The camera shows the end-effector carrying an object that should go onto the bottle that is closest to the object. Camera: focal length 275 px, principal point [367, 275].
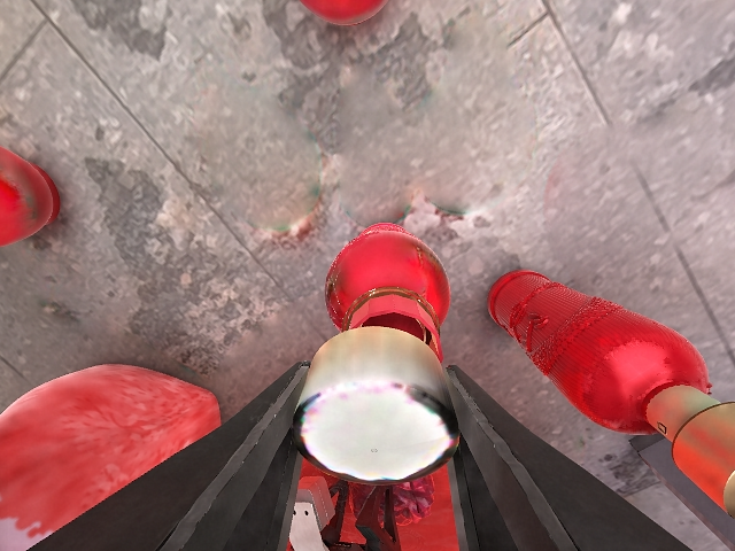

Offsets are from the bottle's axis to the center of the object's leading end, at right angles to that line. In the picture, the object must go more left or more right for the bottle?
More right
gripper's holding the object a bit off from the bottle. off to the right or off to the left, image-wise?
to the left
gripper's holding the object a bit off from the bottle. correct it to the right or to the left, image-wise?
to the right
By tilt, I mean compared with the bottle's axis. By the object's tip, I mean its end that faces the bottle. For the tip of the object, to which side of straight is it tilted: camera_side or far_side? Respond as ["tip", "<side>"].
["tip", "camera_side"]
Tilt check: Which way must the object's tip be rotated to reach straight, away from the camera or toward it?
The tip must be rotated 13° away from the camera.
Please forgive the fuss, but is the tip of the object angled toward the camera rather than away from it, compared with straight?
Yes
